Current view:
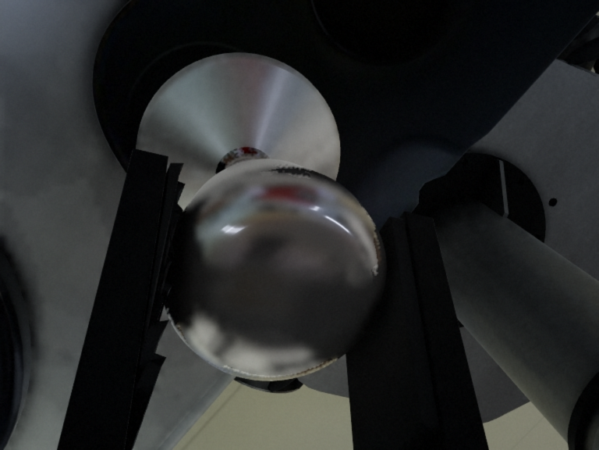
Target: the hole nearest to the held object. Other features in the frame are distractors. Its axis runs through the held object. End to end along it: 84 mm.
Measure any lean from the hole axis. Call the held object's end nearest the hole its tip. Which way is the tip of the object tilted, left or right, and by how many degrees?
Right, 1.6 degrees
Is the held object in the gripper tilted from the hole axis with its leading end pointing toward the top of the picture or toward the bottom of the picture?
up
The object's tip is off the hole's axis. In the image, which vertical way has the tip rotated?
Up
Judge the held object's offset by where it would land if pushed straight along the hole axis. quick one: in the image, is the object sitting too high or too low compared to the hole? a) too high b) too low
a
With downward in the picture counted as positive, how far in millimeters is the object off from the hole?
-9 mm
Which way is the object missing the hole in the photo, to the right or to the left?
It's missing it to the right.
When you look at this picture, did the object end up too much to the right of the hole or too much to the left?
right
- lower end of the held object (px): (238, 153)
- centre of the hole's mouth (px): (208, 127)
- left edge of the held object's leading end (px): (136, 158)
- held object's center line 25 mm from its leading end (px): (248, 184)
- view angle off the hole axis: 12.9°
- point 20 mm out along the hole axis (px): (213, 139)
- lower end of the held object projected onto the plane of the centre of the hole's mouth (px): (215, 104)
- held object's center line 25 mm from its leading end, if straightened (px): (250, 178)
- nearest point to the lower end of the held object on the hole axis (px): (230, 184)
